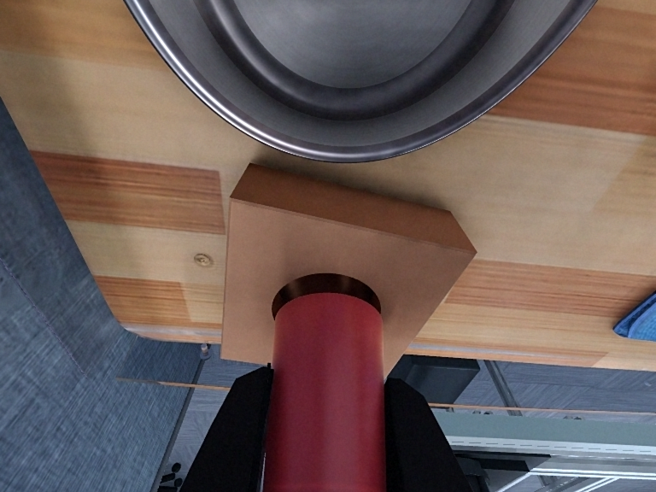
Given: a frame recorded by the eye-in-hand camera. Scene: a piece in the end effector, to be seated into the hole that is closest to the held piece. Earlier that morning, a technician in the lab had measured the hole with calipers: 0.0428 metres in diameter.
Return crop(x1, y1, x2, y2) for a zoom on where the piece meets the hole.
crop(130, 122, 500, 492)
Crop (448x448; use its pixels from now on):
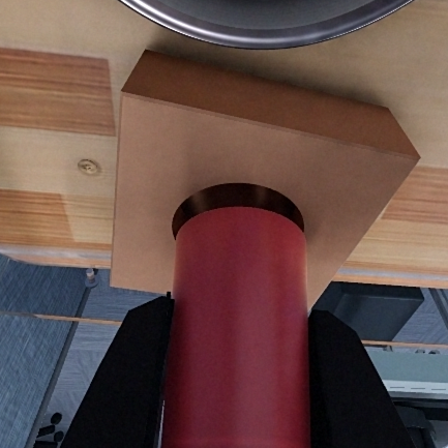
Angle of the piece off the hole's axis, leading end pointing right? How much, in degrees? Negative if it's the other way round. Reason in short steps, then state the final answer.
Leading end at (240, 246)
30 mm back along its center line: (238, 347)
If it were straight, that would be at (240, 342)
The difference has a component of 2.4 px left
At about 3.84 px/mm, that's 2.4 / 3.84 = 0.6 mm
Its rear end leans asin(0.6 / 30) = 1° that way, so its leading end points right
=> 1
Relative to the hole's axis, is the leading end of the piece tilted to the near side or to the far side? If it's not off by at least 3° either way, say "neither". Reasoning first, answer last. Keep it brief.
Leading end at (240, 246)
30 mm back along its center line: (238, 347)
If it were straight, that would be at (240, 342)
The difference has a component of 5.3 px to the far side
At about 1.77 px/mm, that's 5.3 / 1.77 = 3.0 mm
Its rear end leans asin(3.0 / 30) = 6° that way, so its leading end points to the near side
=> near side
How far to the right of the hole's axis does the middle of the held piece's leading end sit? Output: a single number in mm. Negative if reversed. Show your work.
Leading end at (240, 246), hole at (238, 231)
Gap along the axis ≈ 3.0 mm
Pushed straight in, it lands at (240, 238)
Its miss has a component of 2.9 px right
Scale that way ≈ 3.04 px/mm
Offset = 2.9 / 3.04 = 1.0 mm
=> 1.0
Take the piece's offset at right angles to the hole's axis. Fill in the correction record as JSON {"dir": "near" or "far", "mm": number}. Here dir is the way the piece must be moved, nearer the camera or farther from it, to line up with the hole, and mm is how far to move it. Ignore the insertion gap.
{"dir": "near", "mm": 3.8}
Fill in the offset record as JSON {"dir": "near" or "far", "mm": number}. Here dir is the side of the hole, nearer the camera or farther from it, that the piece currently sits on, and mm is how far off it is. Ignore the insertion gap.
{"dir": "far", "mm": 3.8}
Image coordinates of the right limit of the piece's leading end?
(305, 247)
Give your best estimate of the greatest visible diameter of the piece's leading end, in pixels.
130 px
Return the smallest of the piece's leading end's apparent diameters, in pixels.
71 px
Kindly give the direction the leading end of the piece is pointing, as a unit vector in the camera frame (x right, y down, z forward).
[0.02, -0.68, 0.73]
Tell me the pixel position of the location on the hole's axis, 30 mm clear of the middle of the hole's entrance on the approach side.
(237, 323)
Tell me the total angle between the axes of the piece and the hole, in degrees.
6°
